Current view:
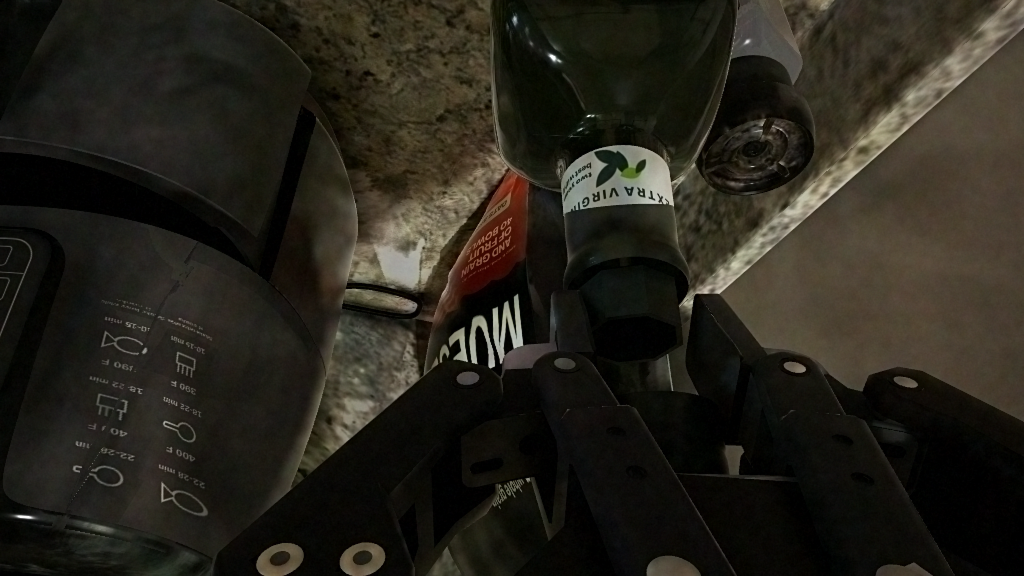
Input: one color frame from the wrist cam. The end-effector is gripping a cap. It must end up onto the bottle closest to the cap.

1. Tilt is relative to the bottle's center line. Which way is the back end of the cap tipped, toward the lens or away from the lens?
Away from the lens
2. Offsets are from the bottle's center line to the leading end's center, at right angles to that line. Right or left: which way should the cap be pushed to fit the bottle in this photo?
It should be pushed to the left.
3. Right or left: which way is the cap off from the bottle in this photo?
It's off to the right.
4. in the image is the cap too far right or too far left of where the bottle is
too far right
